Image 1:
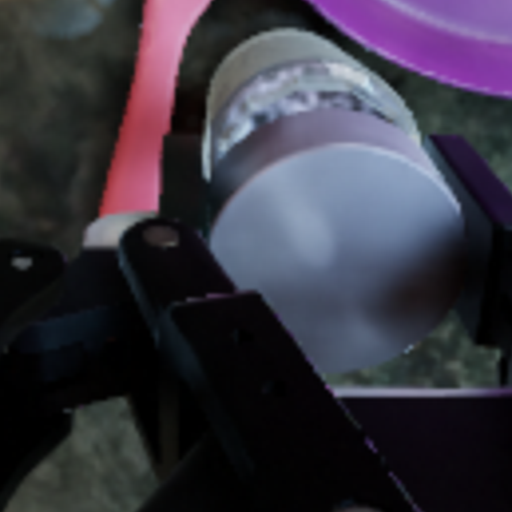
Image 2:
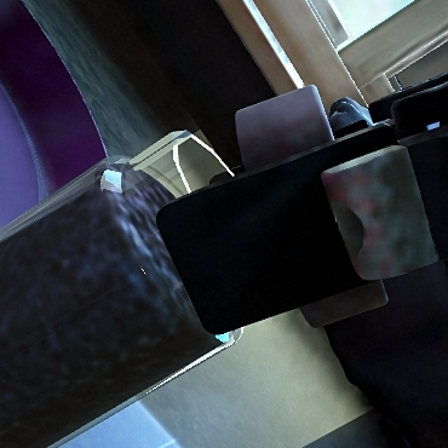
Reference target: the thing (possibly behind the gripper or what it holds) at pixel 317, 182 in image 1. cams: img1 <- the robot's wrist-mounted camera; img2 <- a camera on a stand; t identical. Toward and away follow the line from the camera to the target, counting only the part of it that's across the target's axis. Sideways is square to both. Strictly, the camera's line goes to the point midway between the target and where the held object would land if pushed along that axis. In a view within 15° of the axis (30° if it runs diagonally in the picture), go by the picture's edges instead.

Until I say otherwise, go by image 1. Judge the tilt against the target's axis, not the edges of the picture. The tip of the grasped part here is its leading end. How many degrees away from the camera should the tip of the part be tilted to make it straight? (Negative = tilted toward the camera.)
14°
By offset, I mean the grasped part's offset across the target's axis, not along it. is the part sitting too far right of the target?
no
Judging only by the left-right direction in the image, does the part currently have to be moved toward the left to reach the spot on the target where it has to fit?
No
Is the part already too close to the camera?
No
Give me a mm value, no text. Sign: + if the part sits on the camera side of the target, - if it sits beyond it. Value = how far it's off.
-4.9
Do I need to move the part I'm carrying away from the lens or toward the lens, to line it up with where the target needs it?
I need to move it toward the lens.
